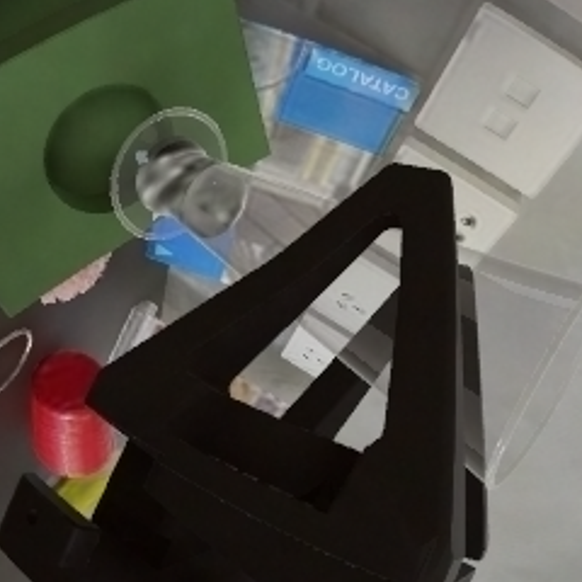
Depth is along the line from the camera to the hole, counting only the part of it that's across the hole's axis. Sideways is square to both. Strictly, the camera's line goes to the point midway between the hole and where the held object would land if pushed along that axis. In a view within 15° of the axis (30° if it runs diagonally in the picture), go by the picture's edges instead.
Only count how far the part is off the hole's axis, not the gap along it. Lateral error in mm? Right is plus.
10.4 mm
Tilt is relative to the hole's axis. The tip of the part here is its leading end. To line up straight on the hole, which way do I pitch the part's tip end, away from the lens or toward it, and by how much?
Toward the lens, 2°
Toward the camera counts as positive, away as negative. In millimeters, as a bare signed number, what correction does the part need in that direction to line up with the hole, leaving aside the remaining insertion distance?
12.5
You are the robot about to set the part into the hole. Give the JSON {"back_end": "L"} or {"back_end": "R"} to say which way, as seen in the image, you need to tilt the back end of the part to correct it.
{"back_end": "L"}
